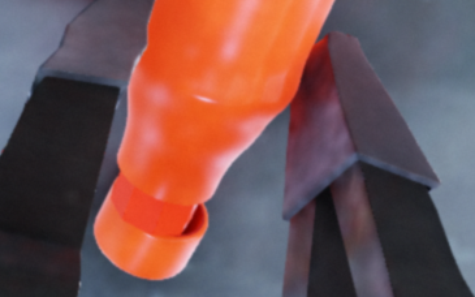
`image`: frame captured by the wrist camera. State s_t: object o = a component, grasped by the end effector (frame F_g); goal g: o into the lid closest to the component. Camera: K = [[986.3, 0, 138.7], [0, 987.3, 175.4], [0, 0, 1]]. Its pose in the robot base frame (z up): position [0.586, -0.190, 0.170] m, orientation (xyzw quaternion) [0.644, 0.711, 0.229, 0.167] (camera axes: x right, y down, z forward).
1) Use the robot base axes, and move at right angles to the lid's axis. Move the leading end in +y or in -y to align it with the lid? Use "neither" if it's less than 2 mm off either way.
+y

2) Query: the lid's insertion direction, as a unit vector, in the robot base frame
[0.96, -0.25, -0.12]

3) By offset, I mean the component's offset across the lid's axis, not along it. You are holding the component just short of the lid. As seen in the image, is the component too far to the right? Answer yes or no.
No

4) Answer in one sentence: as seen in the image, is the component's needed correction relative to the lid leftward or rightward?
Its needed correction is rightward.

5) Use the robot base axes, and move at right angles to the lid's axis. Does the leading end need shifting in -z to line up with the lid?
yes

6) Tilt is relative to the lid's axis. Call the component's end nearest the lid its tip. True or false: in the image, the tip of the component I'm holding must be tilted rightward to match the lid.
False

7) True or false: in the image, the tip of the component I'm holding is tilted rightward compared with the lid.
True

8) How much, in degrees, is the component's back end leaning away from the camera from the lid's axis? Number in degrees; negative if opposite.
2

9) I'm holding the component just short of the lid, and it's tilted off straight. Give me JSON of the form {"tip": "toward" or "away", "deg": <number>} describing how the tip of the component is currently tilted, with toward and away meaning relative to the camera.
{"tip": "toward", "deg": 2}

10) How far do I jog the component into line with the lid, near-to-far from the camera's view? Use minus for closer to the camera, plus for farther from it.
+7.5 mm

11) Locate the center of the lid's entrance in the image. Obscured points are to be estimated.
(161, 202)

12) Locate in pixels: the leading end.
(150, 208)

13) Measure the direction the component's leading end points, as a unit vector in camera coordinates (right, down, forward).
[-0.31, 0.77, 0.55]

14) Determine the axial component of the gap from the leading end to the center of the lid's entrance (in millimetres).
3.0 mm

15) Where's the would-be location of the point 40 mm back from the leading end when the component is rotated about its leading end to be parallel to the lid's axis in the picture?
(243, 36)

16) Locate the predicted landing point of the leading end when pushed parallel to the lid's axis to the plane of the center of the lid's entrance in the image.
(144, 220)
